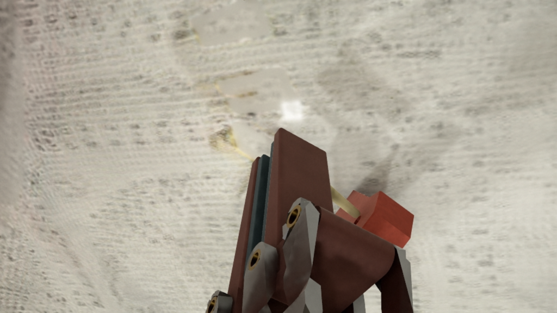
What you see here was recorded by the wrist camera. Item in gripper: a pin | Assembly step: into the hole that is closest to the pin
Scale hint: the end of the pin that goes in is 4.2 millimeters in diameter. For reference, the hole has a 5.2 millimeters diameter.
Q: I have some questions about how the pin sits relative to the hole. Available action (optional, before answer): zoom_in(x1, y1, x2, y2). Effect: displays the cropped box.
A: zoom_in(320, 150, 420, 250)
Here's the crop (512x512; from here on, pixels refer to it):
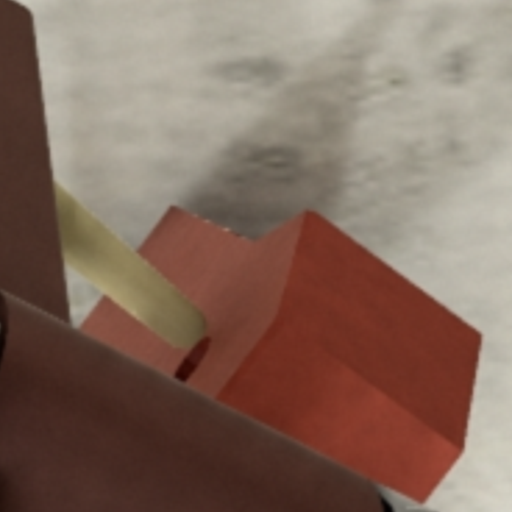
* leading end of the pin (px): (196, 336)
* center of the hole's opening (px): (189, 364)
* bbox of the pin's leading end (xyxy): [181, 318, 212, 354]
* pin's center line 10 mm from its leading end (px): (98, 254)
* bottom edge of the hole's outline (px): (169, 391)
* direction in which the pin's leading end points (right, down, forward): [0.76, 0.63, 0.13]
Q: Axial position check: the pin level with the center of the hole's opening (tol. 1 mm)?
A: yes
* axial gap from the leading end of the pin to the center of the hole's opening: 0.8 mm
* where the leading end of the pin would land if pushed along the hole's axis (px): (205, 342)
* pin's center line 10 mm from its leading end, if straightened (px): (91, 259)
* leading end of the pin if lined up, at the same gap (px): (181, 357)
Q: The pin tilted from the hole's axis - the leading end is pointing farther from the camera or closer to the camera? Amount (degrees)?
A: farther, 6 degrees
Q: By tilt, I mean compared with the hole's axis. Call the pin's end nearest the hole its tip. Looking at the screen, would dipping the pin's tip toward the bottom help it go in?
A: No
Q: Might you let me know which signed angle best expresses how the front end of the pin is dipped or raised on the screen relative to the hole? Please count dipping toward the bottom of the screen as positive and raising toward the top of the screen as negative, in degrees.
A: +3°
